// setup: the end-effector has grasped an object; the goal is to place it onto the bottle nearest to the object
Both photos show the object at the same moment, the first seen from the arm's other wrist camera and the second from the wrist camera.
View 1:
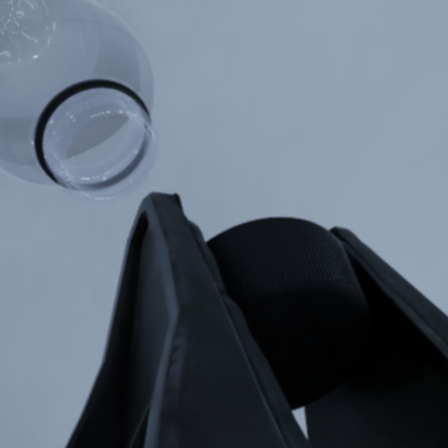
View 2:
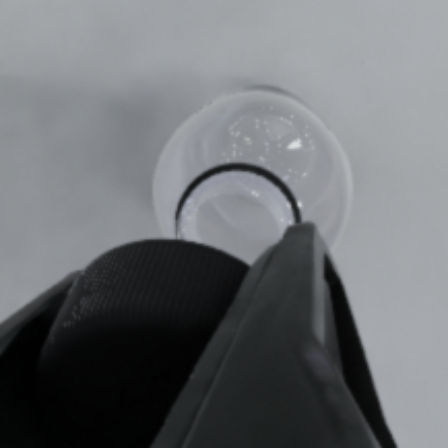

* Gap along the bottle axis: 74.1 mm
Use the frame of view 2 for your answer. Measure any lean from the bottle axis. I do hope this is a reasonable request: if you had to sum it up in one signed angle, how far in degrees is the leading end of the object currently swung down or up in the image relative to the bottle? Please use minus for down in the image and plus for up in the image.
+19°
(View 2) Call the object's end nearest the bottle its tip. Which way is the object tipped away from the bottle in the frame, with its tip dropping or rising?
rising
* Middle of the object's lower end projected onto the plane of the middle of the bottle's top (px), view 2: x=234, y=213
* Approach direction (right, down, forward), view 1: [-0.48, -0.24, 0.84]
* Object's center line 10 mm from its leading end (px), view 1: x=276, y=334
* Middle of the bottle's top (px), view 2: x=232, y=241
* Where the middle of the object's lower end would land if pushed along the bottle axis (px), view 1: x=125, y=134
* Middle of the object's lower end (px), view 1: x=261, y=286
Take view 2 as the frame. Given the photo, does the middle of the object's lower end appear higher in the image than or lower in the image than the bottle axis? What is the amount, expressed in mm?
Higher, 6.4 mm
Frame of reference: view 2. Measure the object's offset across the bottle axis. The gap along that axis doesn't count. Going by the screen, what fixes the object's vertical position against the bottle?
Bring it lower
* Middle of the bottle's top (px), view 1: x=110, y=156
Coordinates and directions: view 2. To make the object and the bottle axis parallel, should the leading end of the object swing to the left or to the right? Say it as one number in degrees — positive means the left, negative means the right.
3
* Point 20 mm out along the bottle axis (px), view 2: x=222, y=266
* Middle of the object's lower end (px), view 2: x=179, y=336
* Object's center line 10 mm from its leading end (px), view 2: x=163, y=392
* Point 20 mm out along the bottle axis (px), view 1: x=136, y=188
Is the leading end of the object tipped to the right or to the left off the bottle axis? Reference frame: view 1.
Right
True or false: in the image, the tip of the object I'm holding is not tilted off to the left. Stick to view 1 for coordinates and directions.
True
